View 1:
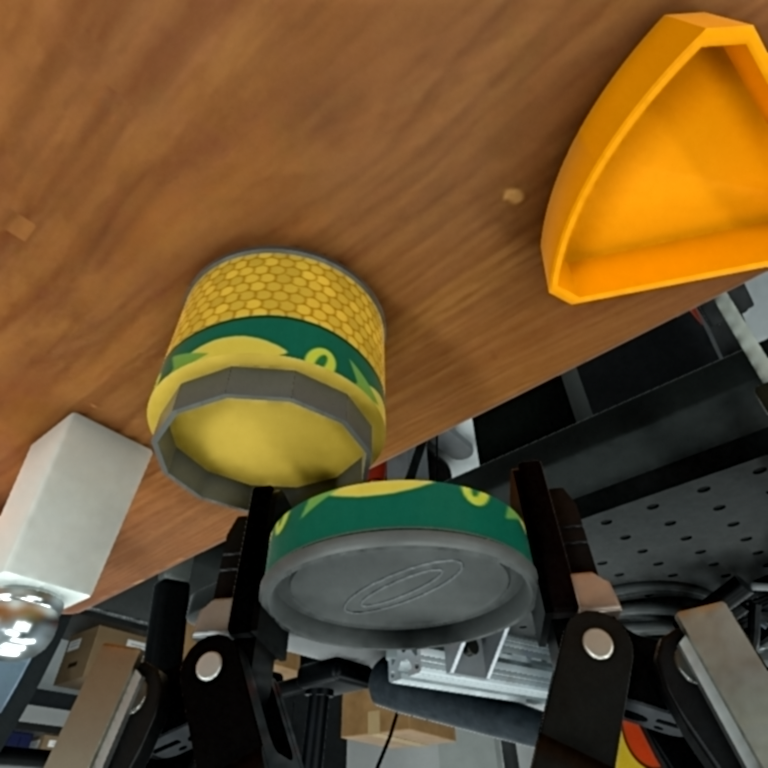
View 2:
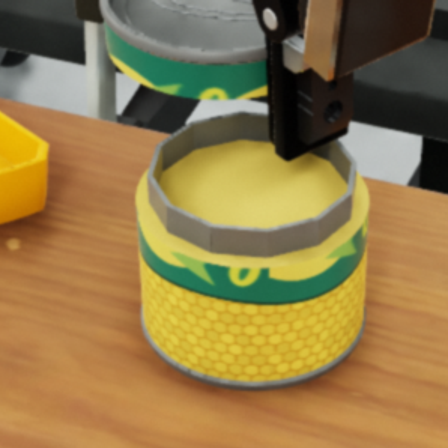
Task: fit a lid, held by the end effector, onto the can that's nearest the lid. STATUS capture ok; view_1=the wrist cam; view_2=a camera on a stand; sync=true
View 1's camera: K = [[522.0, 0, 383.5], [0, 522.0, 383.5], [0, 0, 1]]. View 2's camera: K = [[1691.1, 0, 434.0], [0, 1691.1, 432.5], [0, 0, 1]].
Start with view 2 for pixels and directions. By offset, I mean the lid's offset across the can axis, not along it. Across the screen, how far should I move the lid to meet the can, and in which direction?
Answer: 8 mm to the right
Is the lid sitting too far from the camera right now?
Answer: Yes
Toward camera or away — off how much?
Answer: 34 mm away from the camera.
